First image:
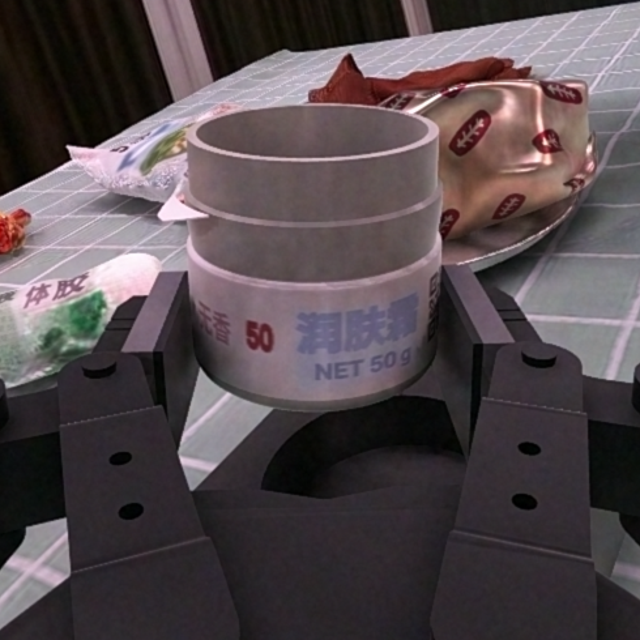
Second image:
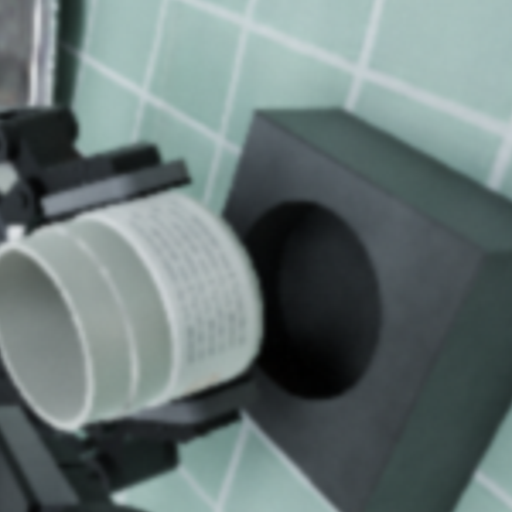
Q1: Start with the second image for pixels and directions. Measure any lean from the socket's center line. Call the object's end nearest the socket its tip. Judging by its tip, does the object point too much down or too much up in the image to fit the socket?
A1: up
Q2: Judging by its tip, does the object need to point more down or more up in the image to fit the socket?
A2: down
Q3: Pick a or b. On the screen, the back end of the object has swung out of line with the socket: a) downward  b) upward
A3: a
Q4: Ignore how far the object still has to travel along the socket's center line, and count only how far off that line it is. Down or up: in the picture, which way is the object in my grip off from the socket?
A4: up
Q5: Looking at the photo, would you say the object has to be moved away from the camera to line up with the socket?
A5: Yes
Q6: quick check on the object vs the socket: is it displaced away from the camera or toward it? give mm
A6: toward the camera, 0.9 mm
